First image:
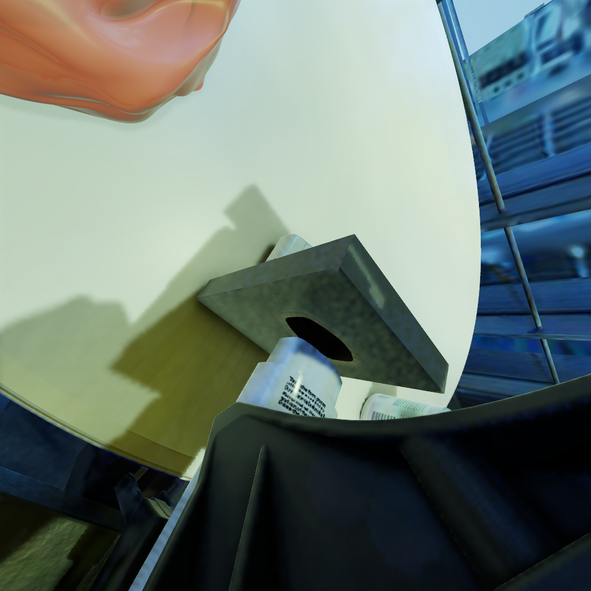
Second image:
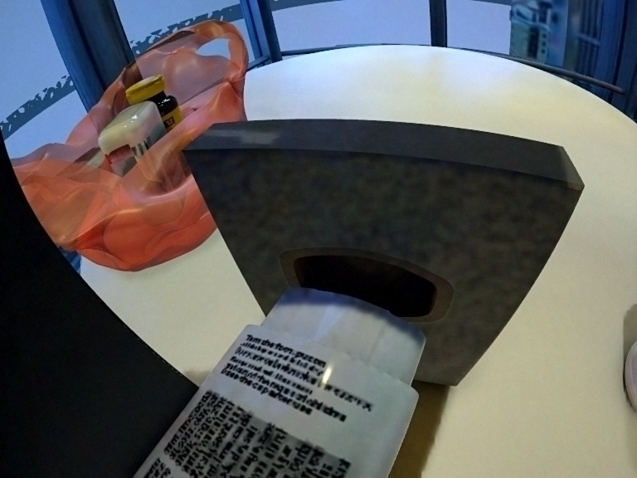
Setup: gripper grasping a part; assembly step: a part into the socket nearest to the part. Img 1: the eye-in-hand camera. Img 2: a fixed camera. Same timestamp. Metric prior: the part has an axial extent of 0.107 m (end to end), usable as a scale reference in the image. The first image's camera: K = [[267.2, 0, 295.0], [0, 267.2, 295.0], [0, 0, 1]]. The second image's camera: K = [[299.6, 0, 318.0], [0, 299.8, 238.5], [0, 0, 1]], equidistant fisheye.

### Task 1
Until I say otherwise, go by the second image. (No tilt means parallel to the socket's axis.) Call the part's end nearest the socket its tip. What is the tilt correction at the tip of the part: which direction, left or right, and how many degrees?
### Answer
Left, 8°
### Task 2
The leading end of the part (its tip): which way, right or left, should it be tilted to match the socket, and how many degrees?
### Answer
Left, 8°
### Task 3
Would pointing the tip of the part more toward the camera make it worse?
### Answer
No
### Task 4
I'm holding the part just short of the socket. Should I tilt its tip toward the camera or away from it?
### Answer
Toward the camera.
